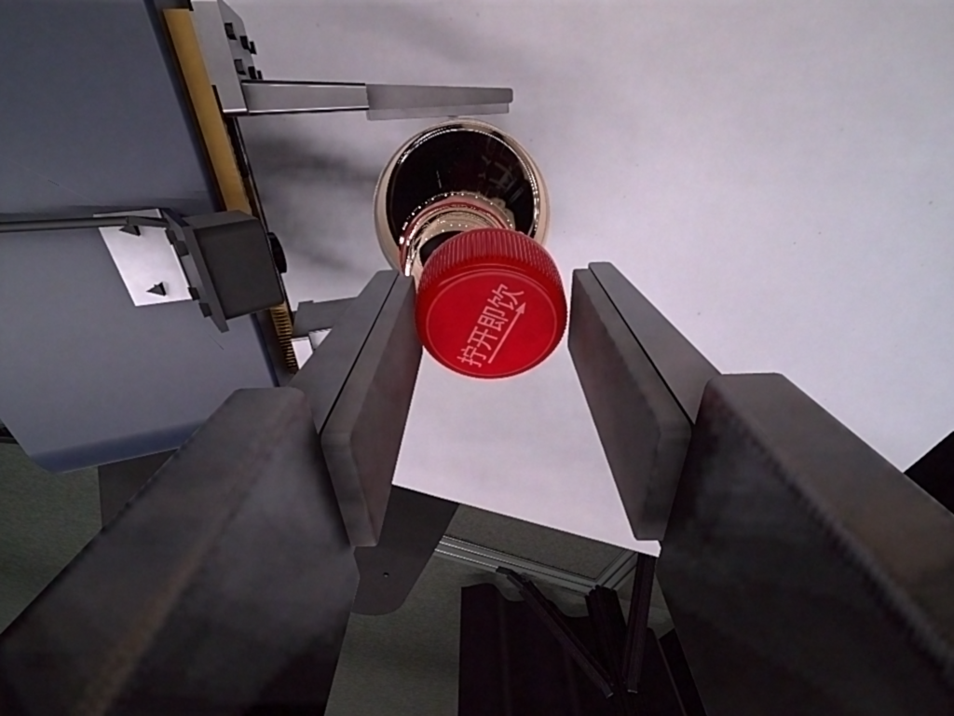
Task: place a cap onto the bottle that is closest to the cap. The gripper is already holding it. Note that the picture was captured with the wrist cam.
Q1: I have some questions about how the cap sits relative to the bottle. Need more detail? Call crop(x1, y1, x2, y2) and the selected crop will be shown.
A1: crop(350, 120, 670, 440)
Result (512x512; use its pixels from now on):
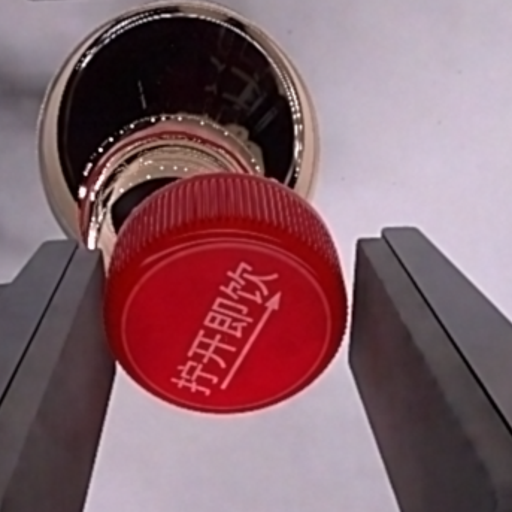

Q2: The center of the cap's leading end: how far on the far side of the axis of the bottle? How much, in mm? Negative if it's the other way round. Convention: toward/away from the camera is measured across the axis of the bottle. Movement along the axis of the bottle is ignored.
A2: -0.8

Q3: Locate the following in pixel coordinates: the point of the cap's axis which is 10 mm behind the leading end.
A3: x=225, y=321

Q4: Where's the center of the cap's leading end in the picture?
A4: x=223, y=276

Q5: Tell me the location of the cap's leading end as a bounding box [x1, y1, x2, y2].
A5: [111, 169, 336, 361]

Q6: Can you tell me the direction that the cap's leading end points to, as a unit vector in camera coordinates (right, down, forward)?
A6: [0.00, -0.67, 0.75]

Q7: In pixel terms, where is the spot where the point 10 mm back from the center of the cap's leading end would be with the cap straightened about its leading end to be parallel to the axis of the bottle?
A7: x=226, y=306

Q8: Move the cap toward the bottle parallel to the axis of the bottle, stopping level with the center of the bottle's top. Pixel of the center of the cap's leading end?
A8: x=220, y=246

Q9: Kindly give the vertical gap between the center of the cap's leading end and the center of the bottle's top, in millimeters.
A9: 11.7

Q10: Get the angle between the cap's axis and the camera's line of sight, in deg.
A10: 33

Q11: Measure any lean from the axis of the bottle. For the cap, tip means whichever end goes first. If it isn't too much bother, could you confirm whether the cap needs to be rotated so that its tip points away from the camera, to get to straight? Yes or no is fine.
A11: Yes

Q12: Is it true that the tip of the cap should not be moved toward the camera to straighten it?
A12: Yes

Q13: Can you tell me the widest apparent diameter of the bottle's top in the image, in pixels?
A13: 171

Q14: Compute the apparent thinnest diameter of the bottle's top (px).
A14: 162

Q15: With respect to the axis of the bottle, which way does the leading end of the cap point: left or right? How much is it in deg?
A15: 0°

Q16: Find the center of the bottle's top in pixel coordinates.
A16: x=170, y=251
